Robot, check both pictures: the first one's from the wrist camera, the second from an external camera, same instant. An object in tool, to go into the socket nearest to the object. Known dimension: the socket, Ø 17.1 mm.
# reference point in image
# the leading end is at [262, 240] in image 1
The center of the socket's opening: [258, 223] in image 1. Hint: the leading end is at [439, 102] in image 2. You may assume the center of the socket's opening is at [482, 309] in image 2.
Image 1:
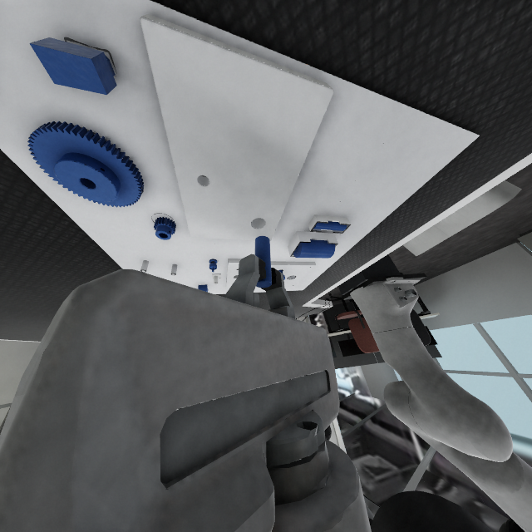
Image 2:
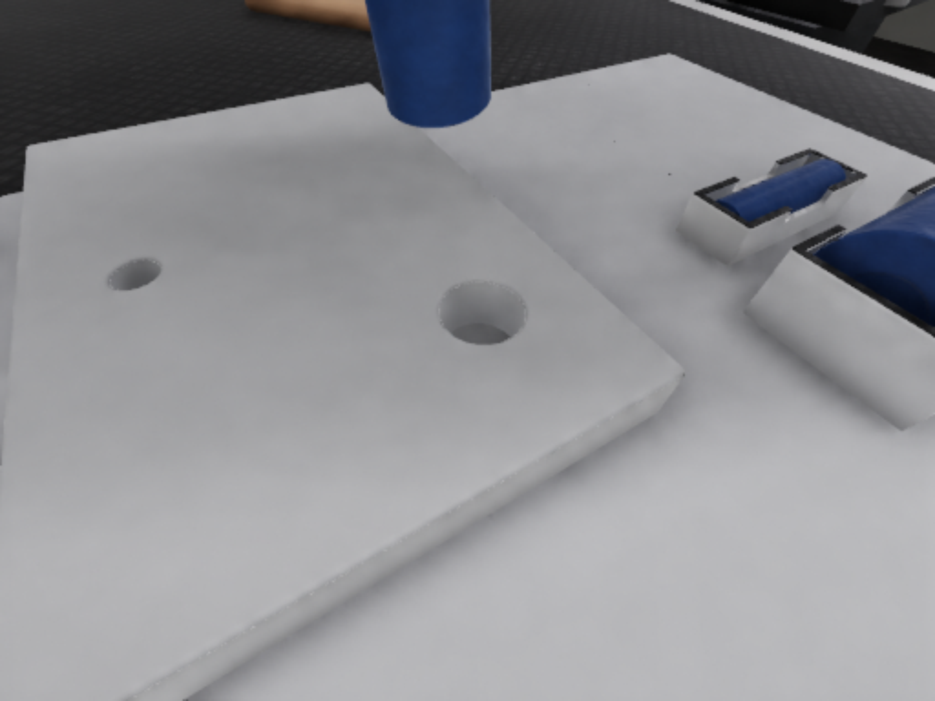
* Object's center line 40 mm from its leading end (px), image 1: [262, 275]
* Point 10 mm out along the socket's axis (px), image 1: [259, 230]
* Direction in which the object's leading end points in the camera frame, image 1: [-0.02, -0.87, 0.50]
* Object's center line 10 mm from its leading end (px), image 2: [430, 21]
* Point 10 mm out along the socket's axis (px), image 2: [485, 270]
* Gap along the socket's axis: 34.9 mm
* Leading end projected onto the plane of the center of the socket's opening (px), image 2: [443, 279]
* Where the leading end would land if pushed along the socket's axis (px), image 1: [258, 216]
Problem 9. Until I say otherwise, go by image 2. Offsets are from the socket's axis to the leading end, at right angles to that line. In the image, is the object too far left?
Yes
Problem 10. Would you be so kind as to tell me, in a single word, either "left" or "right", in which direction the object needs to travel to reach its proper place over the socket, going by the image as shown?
right
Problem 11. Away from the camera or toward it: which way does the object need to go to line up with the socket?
toward
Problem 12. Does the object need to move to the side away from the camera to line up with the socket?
No
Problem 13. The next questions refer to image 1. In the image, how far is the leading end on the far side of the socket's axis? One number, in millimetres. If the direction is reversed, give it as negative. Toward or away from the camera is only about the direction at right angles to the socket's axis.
-11.7
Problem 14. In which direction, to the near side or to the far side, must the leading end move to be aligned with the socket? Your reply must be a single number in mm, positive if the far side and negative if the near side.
+11.7
